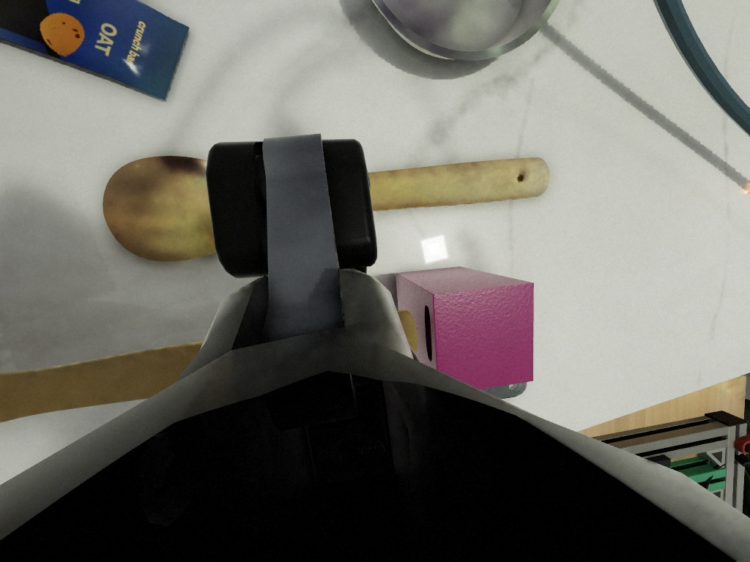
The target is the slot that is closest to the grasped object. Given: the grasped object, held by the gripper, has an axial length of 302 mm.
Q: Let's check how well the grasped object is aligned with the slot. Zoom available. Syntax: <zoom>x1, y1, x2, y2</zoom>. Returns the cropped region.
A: <zoom>380, 270, 500, 390</zoom>
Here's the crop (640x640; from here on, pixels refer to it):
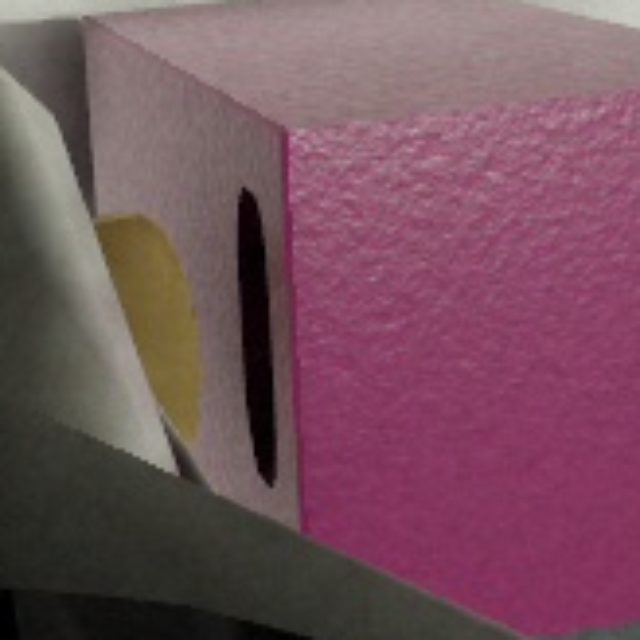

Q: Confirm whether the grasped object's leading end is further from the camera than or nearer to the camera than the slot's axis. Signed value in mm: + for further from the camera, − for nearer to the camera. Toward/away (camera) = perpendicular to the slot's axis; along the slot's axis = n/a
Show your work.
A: Leading end at [192, 338], slot at [255, 337]
Gap along the axis ≈ 5.0 mm
Pushed straight in, it lands at [244, 331]
Its miss has a component of 10.0 px further from the camera
Scale that way ≈ 3.02 px/mm
Offset = 10.0 / 3.02 = 3.3 mm
=> 3.3

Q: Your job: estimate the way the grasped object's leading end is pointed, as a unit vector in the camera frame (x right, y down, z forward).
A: [0.99, -0.13, 0.09]

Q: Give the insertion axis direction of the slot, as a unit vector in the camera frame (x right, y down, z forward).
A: [0.99, -0.10, 0.12]
